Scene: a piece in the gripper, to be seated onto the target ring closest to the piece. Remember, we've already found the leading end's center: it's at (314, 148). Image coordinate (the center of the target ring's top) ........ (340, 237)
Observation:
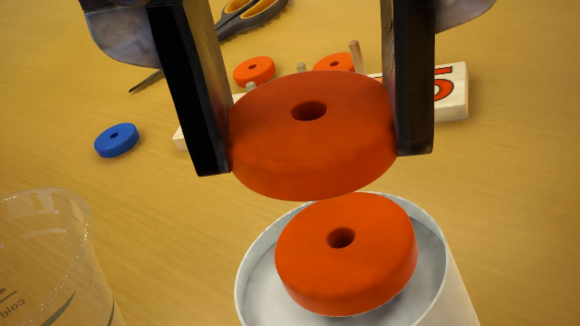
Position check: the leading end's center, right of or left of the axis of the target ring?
right
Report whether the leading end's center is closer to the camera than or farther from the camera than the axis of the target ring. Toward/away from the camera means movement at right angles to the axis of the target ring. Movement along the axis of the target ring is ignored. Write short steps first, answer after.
Leading end at (314, 148), target ring at (340, 237)
Gap along the axis ≈ 34.4 mm
Pushed straight on, it lands at (352, 255)
Its miss has a component of 22.0 px closer to the camera
Scale that way ≈ 2.75 px/mm
Offset = 22.0 / 2.75 = 8.0 mm
So: closer
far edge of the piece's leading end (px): (299, 106)
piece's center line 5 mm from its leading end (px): (311, 129)
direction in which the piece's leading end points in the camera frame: [0.15, 0.80, 0.59]
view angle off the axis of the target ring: 47°
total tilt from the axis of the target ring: 9°
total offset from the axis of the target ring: 8.1 mm
